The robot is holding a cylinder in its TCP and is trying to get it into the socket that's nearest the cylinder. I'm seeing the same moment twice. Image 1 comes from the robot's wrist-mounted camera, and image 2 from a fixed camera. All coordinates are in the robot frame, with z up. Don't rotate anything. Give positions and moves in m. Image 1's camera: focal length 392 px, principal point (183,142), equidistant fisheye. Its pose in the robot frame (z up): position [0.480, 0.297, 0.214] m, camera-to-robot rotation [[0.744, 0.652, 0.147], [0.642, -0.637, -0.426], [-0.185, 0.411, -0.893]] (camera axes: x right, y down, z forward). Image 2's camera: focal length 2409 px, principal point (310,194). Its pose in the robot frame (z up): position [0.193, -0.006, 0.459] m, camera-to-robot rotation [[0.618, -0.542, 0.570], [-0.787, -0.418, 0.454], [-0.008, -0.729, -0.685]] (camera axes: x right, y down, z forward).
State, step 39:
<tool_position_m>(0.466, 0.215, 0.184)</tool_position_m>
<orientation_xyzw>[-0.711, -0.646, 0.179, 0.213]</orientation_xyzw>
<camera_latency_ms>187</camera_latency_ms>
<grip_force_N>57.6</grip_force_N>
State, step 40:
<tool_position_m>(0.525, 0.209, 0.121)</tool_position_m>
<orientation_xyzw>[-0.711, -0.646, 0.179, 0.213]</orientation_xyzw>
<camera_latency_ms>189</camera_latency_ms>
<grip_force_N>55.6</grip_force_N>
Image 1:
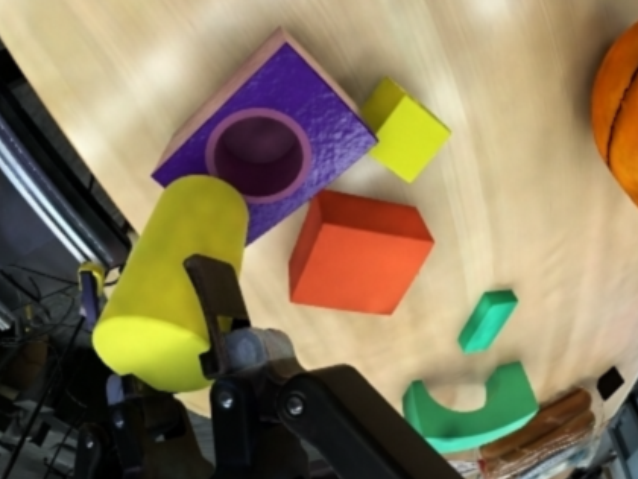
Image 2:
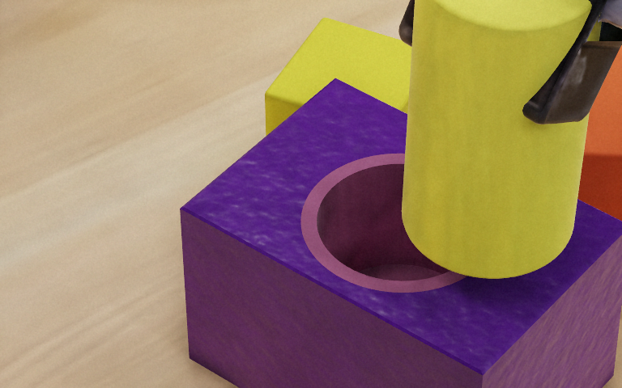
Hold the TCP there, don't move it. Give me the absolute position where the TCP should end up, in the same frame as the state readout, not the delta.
(0.525, 0.209, 0.121)
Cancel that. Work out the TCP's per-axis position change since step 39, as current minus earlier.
(0.059, -0.006, -0.063)
